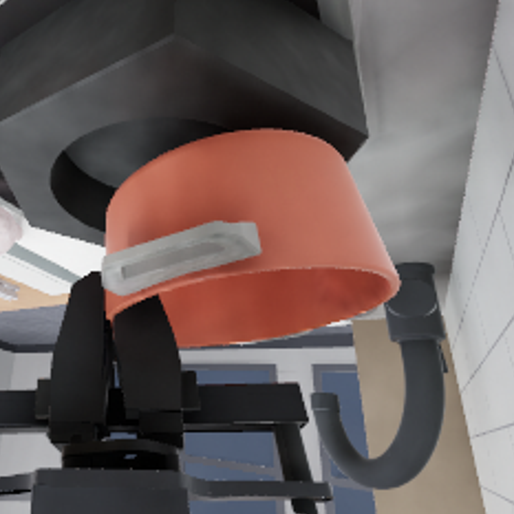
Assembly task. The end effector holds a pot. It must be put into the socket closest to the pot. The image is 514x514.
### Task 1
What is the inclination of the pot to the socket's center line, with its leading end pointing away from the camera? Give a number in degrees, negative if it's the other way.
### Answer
0
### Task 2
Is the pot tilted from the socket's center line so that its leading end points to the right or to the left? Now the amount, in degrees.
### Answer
9° left
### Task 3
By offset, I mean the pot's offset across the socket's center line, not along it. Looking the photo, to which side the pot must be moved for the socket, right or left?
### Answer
Left
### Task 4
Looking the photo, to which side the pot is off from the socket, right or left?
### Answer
Right
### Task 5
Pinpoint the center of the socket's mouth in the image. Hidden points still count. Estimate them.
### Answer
[156, 194]
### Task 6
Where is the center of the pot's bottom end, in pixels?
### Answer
[215, 201]
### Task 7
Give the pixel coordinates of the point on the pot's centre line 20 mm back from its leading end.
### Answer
[225, 252]
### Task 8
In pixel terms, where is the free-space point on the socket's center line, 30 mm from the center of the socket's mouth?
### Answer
[152, 266]
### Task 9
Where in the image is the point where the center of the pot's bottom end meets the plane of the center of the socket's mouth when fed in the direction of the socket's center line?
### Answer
[215, 185]
